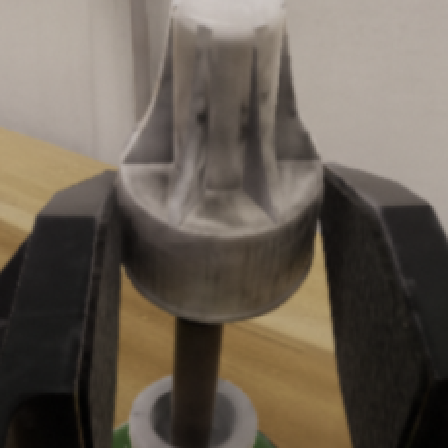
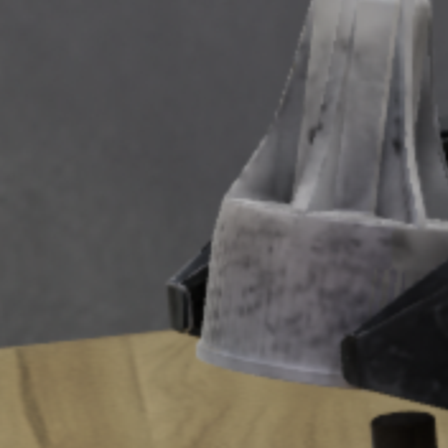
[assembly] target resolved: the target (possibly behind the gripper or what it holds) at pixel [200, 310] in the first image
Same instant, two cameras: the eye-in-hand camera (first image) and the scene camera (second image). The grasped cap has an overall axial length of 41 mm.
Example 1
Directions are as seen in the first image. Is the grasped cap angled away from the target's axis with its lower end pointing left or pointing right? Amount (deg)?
1° right

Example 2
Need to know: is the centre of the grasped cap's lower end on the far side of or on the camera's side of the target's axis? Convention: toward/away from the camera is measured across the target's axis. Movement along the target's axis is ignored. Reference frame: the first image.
far side

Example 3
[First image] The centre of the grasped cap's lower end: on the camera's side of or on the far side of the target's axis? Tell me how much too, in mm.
7.7 mm to the far side

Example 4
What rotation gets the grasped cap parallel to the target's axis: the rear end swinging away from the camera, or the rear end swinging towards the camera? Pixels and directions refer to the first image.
away

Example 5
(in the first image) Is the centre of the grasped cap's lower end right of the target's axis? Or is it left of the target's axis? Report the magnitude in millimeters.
1.6 mm right
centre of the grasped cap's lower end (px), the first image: (216, 242)
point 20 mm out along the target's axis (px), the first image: (208, 192)
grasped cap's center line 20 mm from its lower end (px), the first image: (222, 141)
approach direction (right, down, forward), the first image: [0.00, 0.90, 0.44]
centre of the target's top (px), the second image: (402, 418)
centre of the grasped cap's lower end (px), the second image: (327, 371)
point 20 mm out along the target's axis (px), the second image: (386, 234)
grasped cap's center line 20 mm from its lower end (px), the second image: (350, 184)
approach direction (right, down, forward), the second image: [0.11, 0.97, 0.21]
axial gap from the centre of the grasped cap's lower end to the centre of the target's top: 6.4 mm
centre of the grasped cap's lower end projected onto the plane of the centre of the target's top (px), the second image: (332, 429)
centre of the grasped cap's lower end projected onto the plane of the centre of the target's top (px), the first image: (213, 276)
